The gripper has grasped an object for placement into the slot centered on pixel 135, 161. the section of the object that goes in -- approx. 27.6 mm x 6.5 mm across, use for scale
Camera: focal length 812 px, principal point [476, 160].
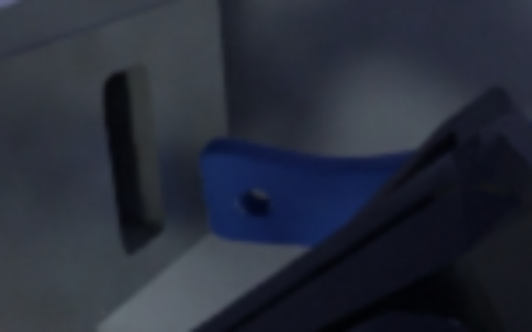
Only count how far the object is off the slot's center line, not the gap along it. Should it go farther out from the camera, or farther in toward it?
Farther in toward the camera, 21.5 mm.
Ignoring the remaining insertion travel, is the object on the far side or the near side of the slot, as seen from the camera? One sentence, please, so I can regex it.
It is on the far side.
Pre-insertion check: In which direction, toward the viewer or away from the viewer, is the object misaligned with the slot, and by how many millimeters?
Away from the viewer, 21.5 mm
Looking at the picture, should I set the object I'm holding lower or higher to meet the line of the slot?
higher
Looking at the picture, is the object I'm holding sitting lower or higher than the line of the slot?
lower
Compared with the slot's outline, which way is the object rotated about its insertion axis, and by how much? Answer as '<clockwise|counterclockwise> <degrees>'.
counterclockwise 11
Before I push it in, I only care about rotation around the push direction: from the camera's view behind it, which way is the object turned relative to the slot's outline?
Counterclockwise
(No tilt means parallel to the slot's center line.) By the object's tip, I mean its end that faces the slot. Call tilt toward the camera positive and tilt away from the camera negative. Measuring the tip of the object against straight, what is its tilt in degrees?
+7°
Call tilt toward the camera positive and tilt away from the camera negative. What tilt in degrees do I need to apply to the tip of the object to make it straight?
-7°
